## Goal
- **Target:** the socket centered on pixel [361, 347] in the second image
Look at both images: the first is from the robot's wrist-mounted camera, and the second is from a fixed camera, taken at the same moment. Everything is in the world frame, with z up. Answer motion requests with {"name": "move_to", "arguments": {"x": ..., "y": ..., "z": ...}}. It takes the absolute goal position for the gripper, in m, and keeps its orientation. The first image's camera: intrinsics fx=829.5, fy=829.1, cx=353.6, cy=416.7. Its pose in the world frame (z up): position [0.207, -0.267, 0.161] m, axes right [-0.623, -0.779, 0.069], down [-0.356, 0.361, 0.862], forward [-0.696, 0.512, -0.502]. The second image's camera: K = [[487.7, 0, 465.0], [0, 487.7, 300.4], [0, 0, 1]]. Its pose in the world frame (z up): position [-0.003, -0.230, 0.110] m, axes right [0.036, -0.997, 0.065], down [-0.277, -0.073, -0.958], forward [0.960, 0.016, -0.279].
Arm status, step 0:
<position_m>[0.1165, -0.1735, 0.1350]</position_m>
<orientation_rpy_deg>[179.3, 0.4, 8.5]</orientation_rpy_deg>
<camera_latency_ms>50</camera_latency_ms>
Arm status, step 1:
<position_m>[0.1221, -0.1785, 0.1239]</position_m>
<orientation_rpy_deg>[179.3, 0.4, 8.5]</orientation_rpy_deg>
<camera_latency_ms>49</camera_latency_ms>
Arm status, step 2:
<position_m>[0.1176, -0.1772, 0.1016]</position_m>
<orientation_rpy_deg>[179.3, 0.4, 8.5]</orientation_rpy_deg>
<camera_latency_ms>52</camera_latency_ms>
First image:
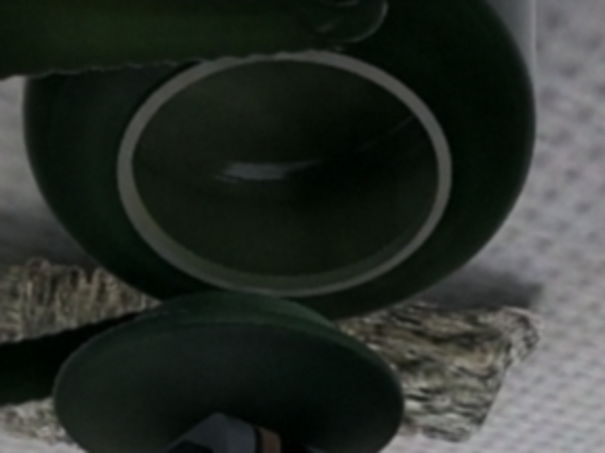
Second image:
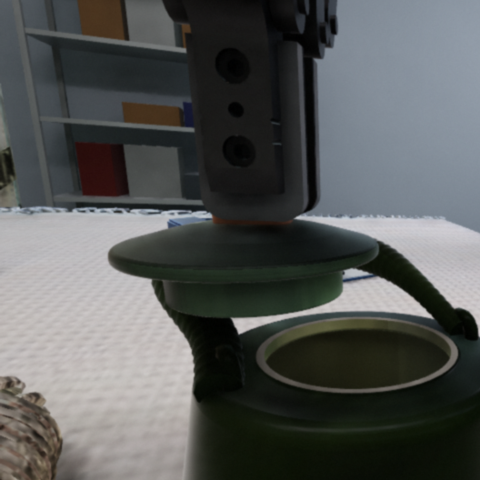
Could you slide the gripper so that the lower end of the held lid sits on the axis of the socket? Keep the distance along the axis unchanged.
{"name": "move_to", "arguments": {"x": 0.1287, "y": -0.2011, "z": 0.1016}}
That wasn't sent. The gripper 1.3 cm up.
{"name": "move_to", "arguments": {"x": 0.1176, "y": -0.1772, "z": 0.1146}}
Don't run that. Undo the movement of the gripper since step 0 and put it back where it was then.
{"name": "move_to", "arguments": {"x": 0.1165, "y": -0.1735, "z": 0.1350}}
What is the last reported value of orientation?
[179.3, 0.4, 8.5]
